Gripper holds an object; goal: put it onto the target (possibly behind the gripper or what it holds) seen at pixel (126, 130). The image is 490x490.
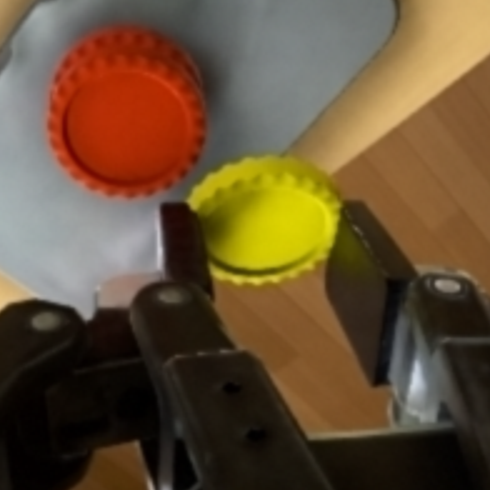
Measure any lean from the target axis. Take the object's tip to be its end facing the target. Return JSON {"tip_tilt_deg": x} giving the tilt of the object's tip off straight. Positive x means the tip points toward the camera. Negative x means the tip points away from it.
{"tip_tilt_deg": 16}
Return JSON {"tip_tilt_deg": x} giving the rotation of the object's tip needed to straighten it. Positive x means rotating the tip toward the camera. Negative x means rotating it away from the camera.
{"tip_tilt_deg": -16}
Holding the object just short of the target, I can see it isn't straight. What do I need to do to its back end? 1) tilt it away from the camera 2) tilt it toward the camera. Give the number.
2
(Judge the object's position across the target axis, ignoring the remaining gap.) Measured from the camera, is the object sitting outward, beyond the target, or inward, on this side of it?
Outward
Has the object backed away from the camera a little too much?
Yes
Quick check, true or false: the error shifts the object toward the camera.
False
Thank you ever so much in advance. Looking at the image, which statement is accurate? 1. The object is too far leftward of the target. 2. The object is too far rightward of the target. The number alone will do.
2
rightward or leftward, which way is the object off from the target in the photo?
rightward
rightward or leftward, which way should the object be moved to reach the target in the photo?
leftward
